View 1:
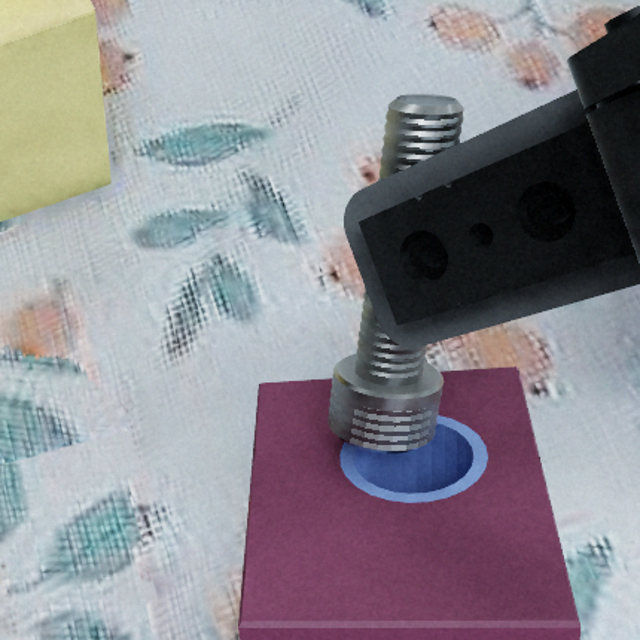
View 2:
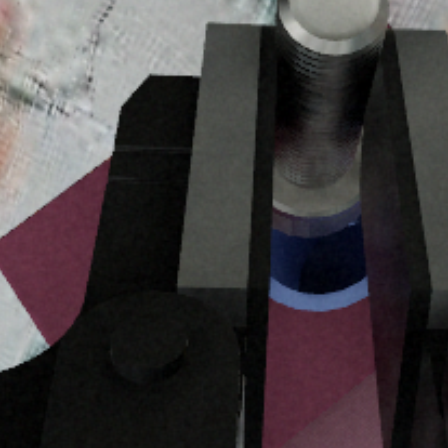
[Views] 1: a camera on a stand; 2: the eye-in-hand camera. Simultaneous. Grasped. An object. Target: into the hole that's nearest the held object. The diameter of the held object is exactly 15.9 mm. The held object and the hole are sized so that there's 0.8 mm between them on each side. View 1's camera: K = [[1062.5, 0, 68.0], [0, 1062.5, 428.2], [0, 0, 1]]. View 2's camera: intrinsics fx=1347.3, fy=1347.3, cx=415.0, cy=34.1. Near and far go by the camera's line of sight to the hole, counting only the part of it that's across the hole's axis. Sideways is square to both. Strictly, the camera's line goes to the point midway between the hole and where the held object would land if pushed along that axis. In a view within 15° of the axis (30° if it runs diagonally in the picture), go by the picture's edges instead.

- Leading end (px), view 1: (380, 430)
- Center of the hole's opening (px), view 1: (412, 455)
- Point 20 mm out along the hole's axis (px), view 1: (409, 346)
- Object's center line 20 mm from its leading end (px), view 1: (397, 309)
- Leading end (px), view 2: (308, 174)
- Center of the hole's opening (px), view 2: (321, 221)
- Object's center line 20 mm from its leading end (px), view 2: (317, 116)
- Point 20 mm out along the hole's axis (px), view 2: (287, 166)
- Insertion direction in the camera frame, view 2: [0.12, 0.42, 0.90]
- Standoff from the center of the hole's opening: 3.5 mm
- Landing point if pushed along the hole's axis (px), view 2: (313, 183)
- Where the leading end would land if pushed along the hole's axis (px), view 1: (380, 448)

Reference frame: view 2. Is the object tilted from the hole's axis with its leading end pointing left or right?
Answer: Left

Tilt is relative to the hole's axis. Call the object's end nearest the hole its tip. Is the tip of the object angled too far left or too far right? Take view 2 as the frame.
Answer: Too far left

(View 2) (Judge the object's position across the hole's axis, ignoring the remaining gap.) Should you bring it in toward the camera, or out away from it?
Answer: In toward the camera

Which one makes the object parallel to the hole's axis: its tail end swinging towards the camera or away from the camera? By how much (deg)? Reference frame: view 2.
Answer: 8° away

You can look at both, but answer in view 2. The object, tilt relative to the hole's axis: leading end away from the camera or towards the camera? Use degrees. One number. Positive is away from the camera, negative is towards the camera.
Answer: 8

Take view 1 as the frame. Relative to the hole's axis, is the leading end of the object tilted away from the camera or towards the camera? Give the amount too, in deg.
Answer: 10° towards

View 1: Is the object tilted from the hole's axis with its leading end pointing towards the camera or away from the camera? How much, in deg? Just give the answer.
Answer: 10° towards
